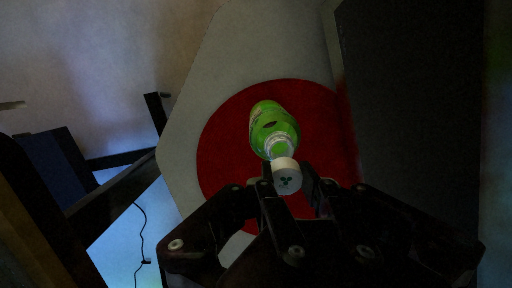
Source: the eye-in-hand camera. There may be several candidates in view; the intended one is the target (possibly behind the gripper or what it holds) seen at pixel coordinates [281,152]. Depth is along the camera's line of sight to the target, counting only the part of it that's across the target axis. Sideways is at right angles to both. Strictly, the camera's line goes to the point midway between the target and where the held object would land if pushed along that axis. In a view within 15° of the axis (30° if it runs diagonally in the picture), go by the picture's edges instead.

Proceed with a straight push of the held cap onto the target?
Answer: No. Swing the held cap's back end 3° right and 9° closer to the camera, pivoting on its leading end. Shift the held cap 4 mm right and 9 mm closer to the camera. Then push it straight on.
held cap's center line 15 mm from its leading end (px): (285, 180)
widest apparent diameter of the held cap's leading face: 33 px
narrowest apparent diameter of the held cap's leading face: 27 px
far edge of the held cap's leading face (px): (287, 182)
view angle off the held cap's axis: 37°
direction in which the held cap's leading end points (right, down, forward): [-0.02, -0.47, 0.88]

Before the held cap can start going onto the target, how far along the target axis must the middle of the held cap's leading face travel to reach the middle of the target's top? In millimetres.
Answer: Unclear from this far: probably 15 to 36 mm. A closer look would help.
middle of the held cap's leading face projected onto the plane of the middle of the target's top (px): (280, 161)
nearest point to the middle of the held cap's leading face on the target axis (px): (284, 159)
